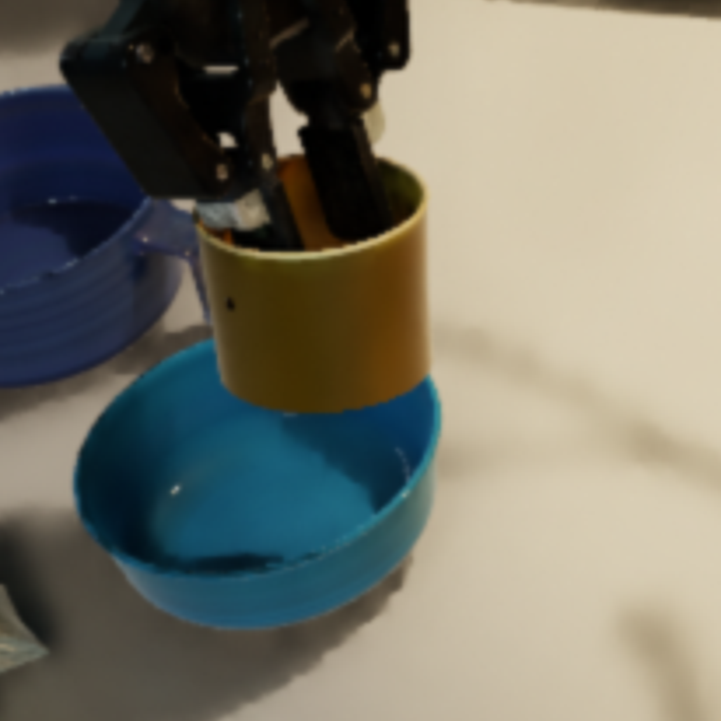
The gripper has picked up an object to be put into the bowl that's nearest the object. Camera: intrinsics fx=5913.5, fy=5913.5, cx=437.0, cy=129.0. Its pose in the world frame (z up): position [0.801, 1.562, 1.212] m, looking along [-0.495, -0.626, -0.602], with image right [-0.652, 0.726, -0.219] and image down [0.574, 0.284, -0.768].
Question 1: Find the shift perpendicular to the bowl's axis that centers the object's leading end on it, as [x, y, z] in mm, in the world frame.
[8.7, -36.1, 0.0]
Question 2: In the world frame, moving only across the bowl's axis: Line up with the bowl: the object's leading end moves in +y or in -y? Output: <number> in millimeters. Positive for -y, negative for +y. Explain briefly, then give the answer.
Move right ≈ -28.1 mm, along [-0.81, 0.58, 0.00]
Move away from the camera ≈ 24.3 mm, along [-0.58, -0.81, 0.00]
y: -28.1 × 0.58 + 24.3 × -0.81 = -36.0 mm
Final answer: 36.0
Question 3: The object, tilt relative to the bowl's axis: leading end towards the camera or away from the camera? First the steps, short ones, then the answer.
If it were straight, the object would be seen about 51° from end-on
It's seen about 63° from end-on
Its top leans 63 - 51 = 12° away from the camera, so its leading end points towards the camera
Final answer: Towards
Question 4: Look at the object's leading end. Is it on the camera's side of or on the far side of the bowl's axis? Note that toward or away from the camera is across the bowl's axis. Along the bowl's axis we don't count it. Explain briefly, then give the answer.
Leading end at (326, 366), bowl at (255, 445)
Gap along the axis ≈ 41.2 mm
Pushed straight in, it lands at (357, 466)
Its miss has a component of 50.2 px towards the camera
Scale that way ≈ 2.07 px/mm
Offset = 50.2 / 2.07 = 24.3 mm
Final answer: Camera's side
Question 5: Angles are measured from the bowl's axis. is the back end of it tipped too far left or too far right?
right
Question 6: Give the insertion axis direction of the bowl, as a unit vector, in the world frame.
[0.00, 0.00, -1.00]
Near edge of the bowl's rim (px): (290, 559)
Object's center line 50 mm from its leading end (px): (310, 219)
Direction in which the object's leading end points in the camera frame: [0.09, 0.90, 0.43]
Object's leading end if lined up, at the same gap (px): (223, 346)
